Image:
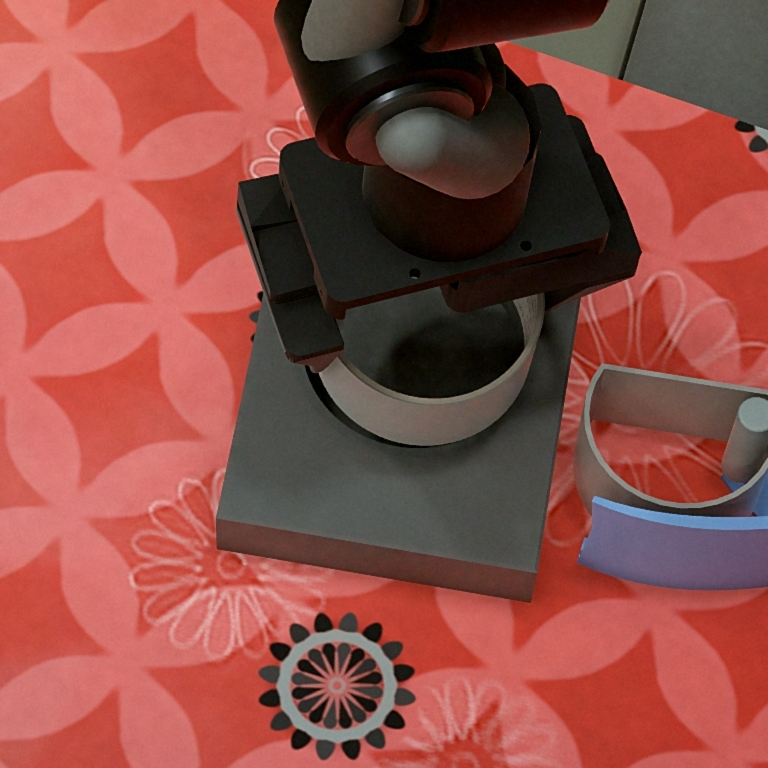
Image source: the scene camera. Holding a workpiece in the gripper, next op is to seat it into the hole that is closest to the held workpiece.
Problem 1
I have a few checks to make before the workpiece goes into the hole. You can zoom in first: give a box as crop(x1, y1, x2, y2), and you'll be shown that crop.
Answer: crop(210, 180, 650, 620)
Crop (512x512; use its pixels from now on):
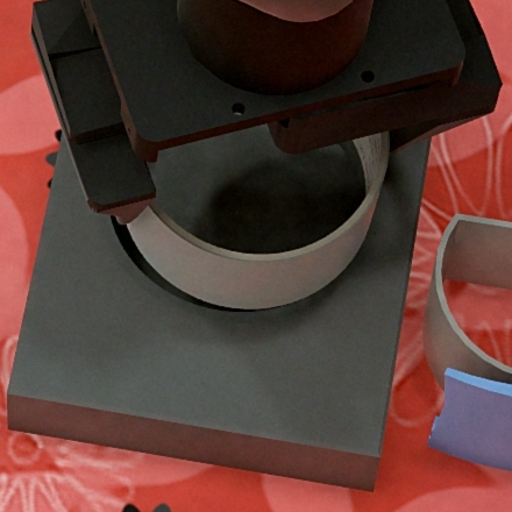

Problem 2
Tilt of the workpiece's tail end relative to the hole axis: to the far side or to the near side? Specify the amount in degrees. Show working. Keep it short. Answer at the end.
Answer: If it were straight, the workpiece would be seen about 27° from end-on
It's seen about 21° from end-on
Its tail end leans 27 - 21 = 6° to the near side, so its leading end points to the far side
So: near side, 6°

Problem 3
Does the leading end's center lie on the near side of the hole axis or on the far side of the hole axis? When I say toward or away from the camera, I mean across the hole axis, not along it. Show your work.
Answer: Leading end at (247, 188), hole at (238, 192)
Gap along the axis ≈ 15.8 mm
Pushed straight in, it lands at (245, 209)
Its miss has a component of 16.3 px to the near side
Scale that way ≈ 2.72 px/mm
Offset = 16.3 / 2.72 = 6.0 mm
So: near side

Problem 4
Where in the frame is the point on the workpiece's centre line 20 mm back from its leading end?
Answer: (251, 166)

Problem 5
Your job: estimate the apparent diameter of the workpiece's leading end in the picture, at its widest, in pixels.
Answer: 255 px

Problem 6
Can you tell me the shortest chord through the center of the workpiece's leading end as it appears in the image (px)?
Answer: 237 px

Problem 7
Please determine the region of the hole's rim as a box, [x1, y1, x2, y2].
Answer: [107, 77, 369, 311]

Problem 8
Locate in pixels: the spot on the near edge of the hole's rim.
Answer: (226, 311)

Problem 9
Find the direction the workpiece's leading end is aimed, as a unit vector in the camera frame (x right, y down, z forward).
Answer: [-0.06, 0.34, 0.94]

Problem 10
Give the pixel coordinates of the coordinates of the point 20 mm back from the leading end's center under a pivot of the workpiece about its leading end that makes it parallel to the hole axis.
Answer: (250, 159)
